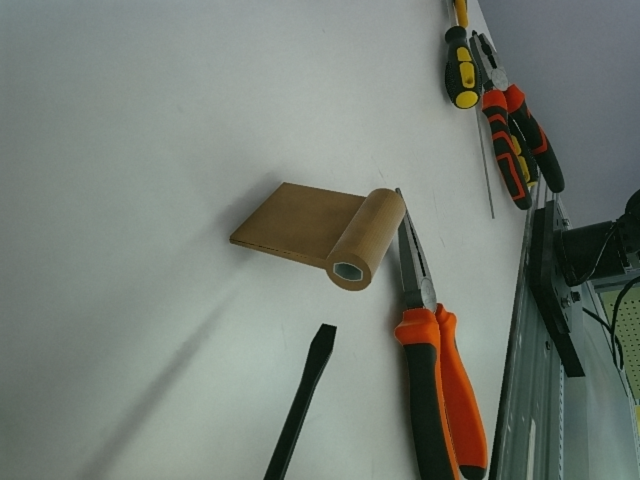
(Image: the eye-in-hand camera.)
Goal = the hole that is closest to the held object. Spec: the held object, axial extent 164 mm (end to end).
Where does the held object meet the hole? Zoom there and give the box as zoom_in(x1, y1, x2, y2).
zoom_in(230, 210, 440, 420)
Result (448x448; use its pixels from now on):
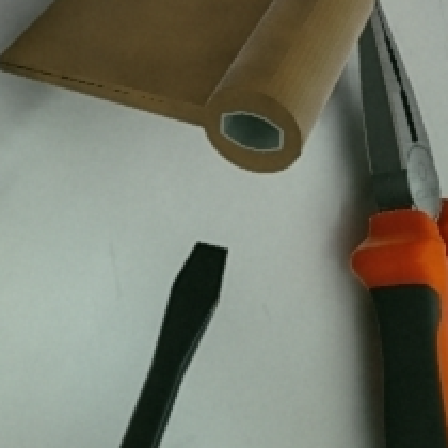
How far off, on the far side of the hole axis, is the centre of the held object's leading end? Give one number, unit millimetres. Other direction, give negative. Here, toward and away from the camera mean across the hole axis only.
10.3
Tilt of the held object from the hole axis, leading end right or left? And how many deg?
7 degrees left
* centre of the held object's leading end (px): (212, 246)
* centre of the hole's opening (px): (251, 131)
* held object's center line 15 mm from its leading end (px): (182, 328)
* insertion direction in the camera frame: [0.38, -0.54, 0.75]
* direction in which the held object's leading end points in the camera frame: [0.28, -0.59, 0.75]
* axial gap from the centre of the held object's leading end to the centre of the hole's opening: 14.5 mm
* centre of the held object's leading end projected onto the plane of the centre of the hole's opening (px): (246, 184)
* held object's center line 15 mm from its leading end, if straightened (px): (171, 321)
